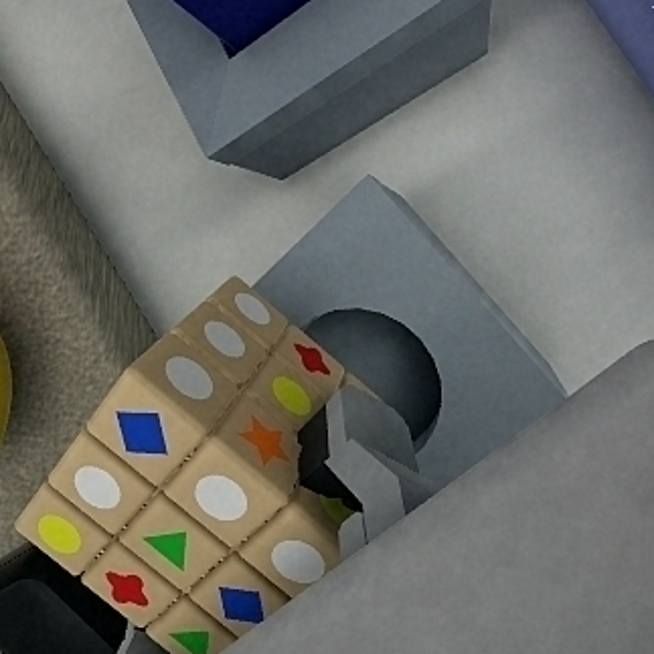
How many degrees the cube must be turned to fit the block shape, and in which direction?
6° clockwise

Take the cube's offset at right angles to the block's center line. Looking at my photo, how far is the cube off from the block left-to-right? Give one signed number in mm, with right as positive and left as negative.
-22.3 mm

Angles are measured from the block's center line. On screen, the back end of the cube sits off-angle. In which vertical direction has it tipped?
Down

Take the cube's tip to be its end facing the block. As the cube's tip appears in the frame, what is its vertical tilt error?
Tip tilted up
